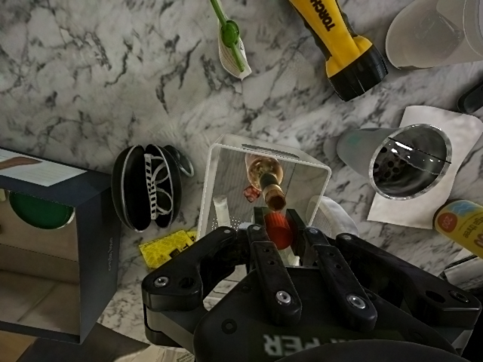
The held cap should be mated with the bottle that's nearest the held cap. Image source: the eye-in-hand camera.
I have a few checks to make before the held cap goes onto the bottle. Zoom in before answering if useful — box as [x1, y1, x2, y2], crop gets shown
[230, 170, 330, 270]
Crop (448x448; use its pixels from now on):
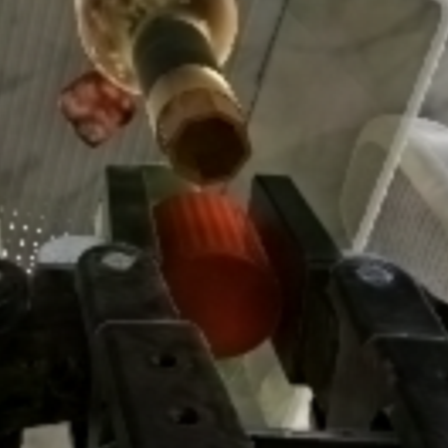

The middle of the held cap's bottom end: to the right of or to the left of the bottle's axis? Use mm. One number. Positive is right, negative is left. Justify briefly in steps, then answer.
Leading end at (195, 243), bottle at (209, 149)
Gap along the axis ≈ 29.7 mm
Pushed straight on, it lands at (172, 166)
Its miss has a component of 40.3 px left
Scale that way ≈ 4.62 px/mm
Offset = 40.3 / 4.62 = 8.7 mm
Answer: -8.7
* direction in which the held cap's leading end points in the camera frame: [0.00, -0.37, 0.93]
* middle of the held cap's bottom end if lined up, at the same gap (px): (238, 223)
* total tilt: 1 degree
